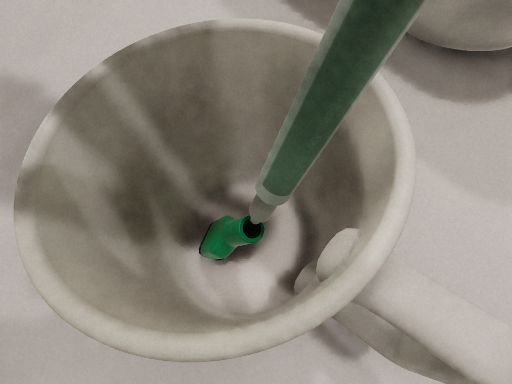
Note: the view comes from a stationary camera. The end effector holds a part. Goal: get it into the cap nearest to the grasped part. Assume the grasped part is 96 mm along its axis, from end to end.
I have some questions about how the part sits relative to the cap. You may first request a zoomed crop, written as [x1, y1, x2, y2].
[200, 170, 320, 290]
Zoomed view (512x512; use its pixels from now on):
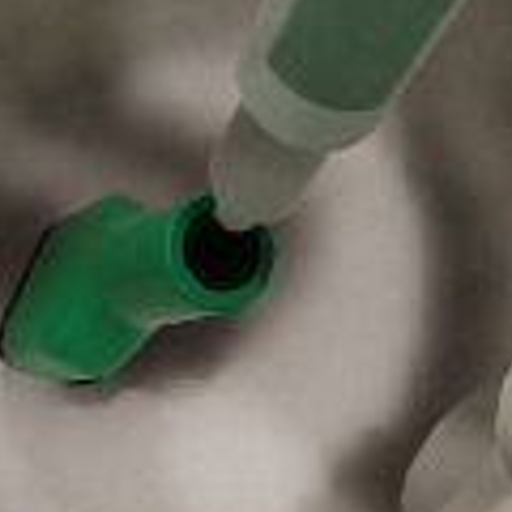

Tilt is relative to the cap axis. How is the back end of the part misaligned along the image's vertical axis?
Tilted up

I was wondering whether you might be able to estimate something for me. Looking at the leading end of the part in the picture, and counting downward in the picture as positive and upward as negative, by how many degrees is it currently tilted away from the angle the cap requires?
+19°

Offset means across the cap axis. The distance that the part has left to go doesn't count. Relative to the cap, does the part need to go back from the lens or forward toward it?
Back from the lens, 2.6 mm.

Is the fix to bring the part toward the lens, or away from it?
Away from the lens, 2.6 mm.

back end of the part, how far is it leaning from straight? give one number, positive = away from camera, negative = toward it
-3°

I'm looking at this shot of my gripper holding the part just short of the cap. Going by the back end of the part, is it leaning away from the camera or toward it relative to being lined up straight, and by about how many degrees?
Toward the camera, 3°

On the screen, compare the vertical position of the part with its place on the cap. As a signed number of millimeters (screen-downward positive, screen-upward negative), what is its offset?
-1.4 mm

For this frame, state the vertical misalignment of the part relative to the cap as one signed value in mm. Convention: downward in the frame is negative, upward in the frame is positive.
+1.4 mm
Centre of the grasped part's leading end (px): (226, 229)
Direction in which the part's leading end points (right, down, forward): [-0.26, 0.52, 0.82]
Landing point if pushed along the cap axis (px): (190, 241)
